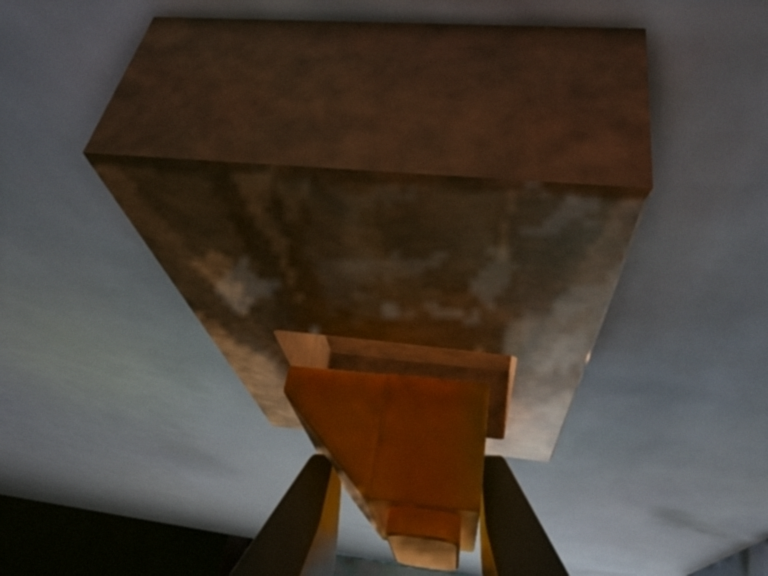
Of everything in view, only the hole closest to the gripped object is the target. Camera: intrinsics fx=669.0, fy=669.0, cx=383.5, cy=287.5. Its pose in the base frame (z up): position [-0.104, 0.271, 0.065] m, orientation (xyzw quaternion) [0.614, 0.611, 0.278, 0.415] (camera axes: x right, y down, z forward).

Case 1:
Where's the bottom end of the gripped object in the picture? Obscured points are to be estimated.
(394, 409)
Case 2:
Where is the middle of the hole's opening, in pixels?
(400, 391)
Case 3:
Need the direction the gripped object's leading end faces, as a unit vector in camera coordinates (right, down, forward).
[0.14, -0.85, 0.50]
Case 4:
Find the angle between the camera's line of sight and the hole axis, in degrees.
68
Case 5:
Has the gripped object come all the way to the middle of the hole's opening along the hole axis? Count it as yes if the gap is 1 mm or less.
yes
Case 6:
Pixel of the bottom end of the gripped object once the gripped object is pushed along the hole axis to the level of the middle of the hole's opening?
(395, 405)
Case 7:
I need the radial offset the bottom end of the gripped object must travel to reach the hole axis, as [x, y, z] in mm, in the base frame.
[-6.9, 1.5, 0.0]
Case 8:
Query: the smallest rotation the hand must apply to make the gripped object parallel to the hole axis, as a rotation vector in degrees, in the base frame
[1, 0, 0]
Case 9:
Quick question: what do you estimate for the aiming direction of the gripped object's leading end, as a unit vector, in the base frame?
[0.00, -0.02, -1.00]
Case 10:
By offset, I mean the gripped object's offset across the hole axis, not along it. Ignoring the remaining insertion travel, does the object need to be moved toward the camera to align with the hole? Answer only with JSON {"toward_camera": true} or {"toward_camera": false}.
{"toward_camera": true}
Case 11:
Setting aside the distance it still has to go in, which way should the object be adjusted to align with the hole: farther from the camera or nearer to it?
Nearer
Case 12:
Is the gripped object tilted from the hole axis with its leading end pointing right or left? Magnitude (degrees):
1° left
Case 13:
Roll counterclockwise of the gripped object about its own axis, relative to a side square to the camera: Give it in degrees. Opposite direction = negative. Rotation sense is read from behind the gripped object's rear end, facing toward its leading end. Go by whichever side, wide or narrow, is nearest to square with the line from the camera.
7
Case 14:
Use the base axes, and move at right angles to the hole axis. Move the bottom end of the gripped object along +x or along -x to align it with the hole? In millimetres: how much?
6.9 mm -x
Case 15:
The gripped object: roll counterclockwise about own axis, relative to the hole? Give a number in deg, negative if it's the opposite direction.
-1
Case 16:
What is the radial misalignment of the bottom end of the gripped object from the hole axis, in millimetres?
7.1
